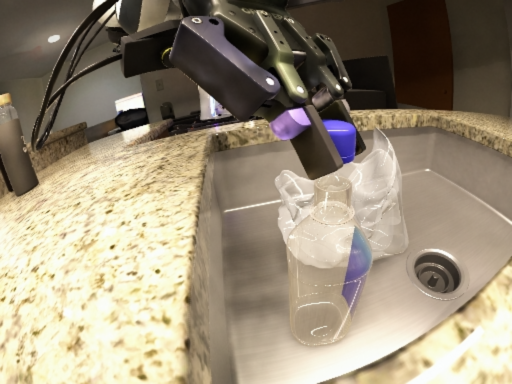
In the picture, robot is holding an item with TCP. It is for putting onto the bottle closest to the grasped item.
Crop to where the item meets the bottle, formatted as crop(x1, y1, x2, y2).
crop(280, 110, 390, 220)
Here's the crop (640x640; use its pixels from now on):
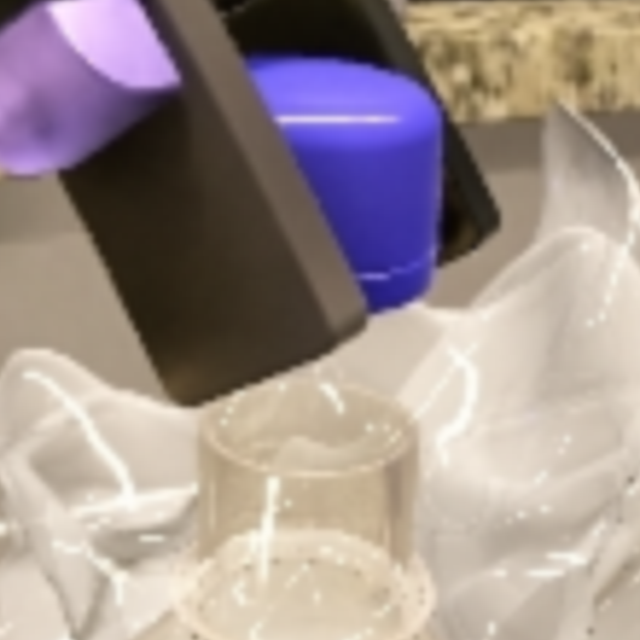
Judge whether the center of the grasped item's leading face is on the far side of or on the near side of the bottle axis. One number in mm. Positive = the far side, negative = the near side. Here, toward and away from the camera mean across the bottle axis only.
+1.4
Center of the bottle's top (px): (308, 425)
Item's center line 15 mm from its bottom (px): (301, 126)
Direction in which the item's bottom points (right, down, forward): [0.08, 0.86, 0.50]
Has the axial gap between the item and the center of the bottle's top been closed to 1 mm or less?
No
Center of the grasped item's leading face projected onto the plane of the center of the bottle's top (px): (293, 419)
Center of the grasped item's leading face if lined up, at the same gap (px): (310, 268)
